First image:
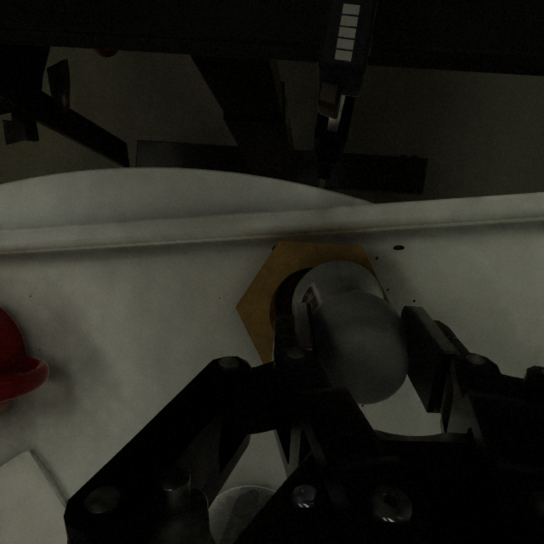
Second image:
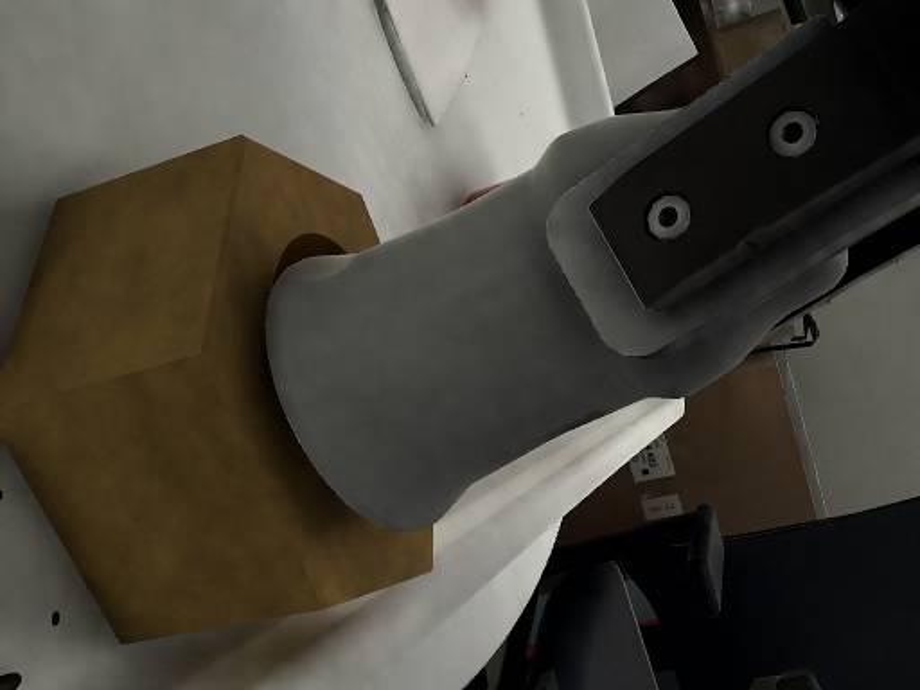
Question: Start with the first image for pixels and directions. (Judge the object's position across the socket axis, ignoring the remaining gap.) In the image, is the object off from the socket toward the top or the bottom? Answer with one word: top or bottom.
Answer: top

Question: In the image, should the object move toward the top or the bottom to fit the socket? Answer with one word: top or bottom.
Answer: bottom

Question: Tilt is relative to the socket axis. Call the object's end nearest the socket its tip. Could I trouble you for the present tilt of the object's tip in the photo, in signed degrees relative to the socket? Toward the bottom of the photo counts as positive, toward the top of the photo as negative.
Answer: -11°

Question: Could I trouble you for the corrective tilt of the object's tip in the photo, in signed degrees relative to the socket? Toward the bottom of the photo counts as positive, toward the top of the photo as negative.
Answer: +11°

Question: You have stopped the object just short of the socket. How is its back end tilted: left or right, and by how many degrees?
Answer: Right, 5°

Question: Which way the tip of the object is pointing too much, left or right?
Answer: It points too much to the left.

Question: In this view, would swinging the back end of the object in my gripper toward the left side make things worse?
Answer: No

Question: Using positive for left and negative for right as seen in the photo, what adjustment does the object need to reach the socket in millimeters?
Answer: +10.7 mm
